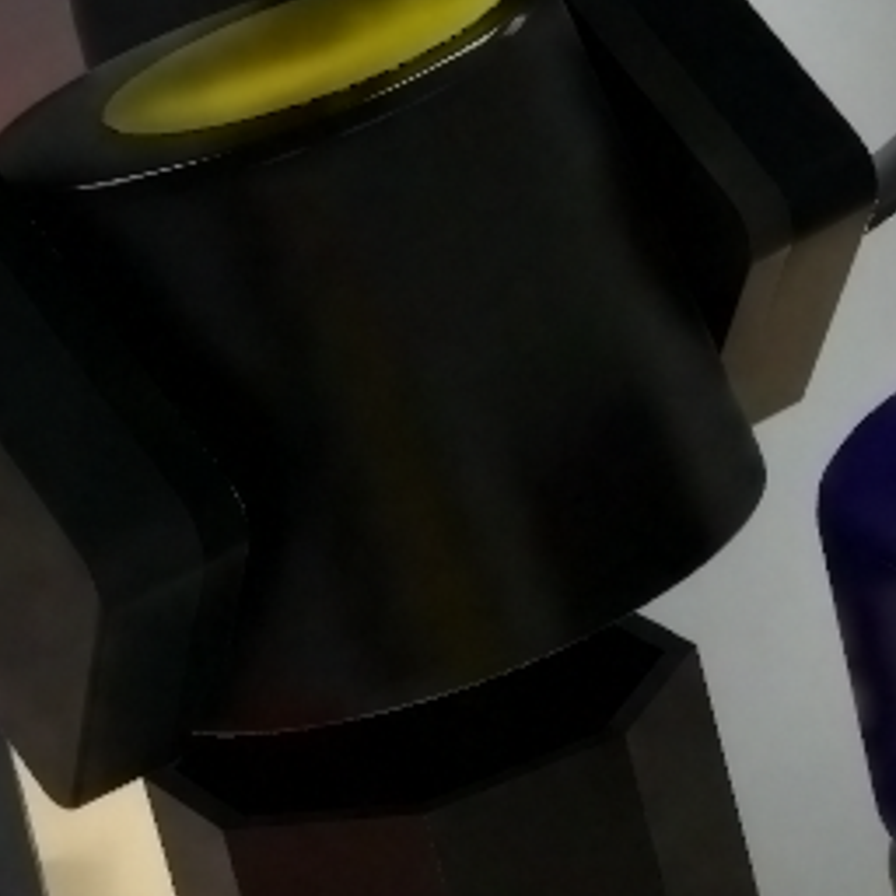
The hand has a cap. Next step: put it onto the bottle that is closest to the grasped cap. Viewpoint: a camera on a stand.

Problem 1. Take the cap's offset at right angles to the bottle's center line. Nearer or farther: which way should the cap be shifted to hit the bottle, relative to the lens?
Nearer
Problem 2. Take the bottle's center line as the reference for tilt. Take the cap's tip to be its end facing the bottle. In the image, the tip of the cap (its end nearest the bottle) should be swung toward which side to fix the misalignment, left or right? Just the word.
left
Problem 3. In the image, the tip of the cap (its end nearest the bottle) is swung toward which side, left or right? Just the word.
right
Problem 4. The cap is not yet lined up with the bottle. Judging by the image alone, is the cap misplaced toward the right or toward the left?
Toward the right
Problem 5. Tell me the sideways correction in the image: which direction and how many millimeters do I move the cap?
Left, 2.7 mm
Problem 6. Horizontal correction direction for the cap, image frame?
left
